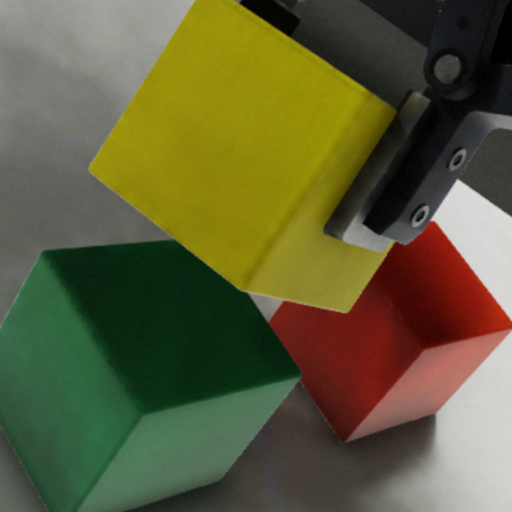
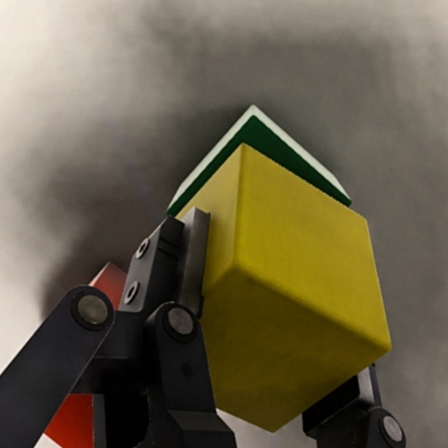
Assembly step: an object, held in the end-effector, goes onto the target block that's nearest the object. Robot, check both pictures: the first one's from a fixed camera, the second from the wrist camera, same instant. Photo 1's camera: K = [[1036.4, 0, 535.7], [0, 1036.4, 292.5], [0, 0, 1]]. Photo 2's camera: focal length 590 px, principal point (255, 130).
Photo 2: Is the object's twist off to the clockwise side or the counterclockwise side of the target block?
counterclockwise
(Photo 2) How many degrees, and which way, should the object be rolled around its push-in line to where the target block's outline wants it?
5° clockwise.
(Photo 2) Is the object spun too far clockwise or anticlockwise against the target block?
anticlockwise
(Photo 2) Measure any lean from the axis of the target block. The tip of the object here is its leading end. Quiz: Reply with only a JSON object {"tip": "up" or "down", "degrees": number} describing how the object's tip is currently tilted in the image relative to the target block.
{"tip": "up", "degrees": 26}
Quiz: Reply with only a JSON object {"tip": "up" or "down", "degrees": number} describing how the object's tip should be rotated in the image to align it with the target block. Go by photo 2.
{"tip": "down", "degrees": 26}
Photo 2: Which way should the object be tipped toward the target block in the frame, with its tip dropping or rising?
dropping
